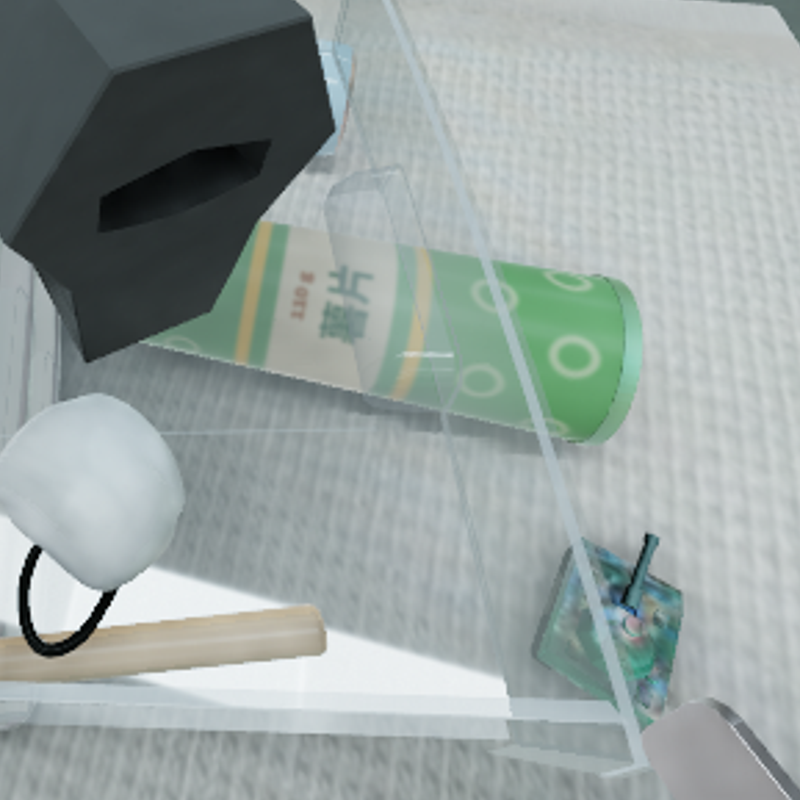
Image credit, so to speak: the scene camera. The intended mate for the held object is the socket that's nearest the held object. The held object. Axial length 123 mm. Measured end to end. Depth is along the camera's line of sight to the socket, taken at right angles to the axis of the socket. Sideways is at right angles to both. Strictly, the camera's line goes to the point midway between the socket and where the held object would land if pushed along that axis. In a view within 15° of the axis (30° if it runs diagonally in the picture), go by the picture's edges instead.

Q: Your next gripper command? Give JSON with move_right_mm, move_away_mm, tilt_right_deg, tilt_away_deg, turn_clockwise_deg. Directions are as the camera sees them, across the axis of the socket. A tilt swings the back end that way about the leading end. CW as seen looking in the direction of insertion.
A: {"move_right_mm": -6.7, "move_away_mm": 8.7, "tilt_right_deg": 5, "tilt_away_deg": 17, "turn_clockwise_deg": 0}
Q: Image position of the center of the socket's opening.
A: (186, 183)
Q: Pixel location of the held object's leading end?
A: (671, 713)
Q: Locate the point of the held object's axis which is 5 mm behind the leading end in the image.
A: (711, 766)
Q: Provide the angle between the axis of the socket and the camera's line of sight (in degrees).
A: 58°
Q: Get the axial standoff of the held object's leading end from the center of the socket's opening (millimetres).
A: 101.4 mm
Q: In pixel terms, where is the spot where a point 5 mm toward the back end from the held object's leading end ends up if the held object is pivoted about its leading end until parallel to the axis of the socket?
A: (713, 763)
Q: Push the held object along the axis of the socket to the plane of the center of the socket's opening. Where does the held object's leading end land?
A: (198, 144)
